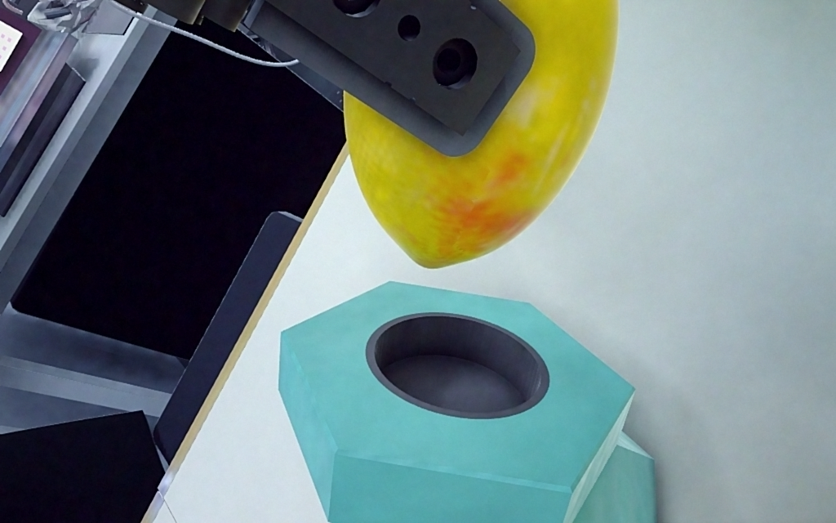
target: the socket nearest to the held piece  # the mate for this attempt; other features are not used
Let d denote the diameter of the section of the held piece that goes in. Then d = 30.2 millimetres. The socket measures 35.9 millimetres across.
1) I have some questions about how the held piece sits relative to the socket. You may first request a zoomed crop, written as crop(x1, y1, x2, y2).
crop(210, 150, 570, 510)
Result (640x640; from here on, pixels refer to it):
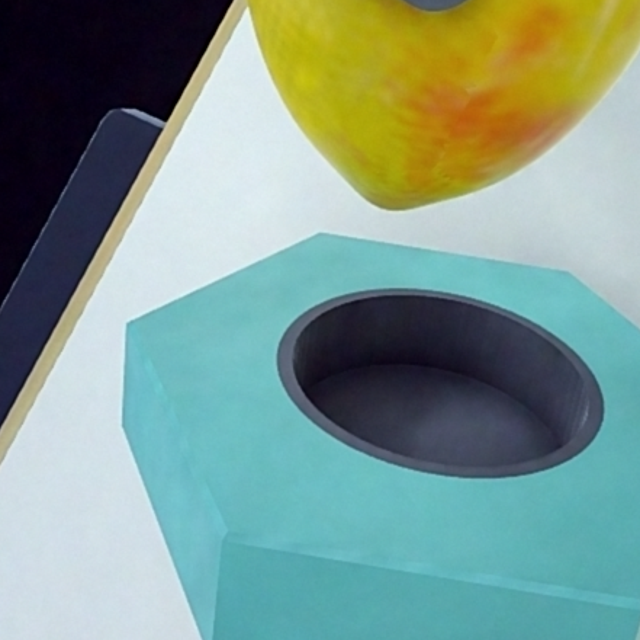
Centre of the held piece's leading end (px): [385, 206]
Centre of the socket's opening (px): [440, 369]
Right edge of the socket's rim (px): [589, 396]
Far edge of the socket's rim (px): [447, 298]
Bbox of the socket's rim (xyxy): [292, 295, 588, 466]
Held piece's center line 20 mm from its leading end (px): [425, 55]
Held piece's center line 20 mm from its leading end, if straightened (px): [409, 52]
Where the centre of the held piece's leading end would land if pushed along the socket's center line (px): [369, 309]
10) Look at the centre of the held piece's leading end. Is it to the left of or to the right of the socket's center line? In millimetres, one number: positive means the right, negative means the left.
-10
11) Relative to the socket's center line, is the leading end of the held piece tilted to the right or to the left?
Left
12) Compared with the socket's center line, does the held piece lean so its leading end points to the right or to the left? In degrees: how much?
Left, 6°
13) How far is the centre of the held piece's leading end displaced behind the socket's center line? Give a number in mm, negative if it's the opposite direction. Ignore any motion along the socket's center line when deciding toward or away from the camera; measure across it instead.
11
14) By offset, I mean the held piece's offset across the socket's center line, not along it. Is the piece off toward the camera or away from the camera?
away from the camera
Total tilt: 6°
